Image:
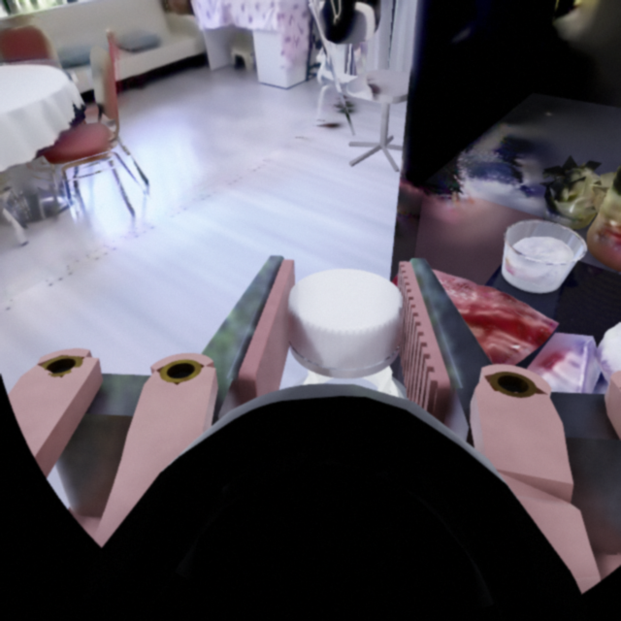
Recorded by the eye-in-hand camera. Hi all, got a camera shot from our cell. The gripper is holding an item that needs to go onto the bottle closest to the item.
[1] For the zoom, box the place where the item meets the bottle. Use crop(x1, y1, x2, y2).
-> crop(270, 270, 460, 460)
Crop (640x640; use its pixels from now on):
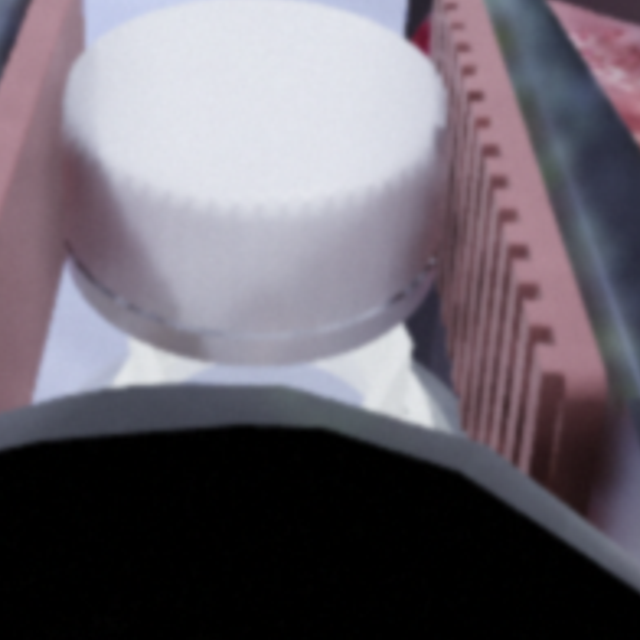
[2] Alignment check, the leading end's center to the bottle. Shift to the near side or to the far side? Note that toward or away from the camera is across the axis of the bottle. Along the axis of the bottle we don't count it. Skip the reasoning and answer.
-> far side
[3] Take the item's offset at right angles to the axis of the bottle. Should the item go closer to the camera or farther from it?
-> Farther
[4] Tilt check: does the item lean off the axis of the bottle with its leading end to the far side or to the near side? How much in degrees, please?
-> 10° to the near side
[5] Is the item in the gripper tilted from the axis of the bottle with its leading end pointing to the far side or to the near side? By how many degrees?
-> 10° to the near side
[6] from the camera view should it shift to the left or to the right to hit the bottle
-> to the right
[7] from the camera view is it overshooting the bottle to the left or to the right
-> to the left
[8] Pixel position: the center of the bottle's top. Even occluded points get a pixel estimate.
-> (268, 335)
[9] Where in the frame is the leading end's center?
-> (249, 240)
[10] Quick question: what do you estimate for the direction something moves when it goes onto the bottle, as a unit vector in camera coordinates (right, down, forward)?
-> [0.05, 0.72, 0.69]
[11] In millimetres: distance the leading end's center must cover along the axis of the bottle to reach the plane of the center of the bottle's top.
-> 14.2 mm
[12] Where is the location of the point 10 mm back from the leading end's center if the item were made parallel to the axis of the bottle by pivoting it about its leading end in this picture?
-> (250, 152)
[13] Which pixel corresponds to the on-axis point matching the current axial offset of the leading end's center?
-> (271, 226)
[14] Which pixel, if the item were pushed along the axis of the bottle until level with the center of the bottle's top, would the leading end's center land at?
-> (249, 348)
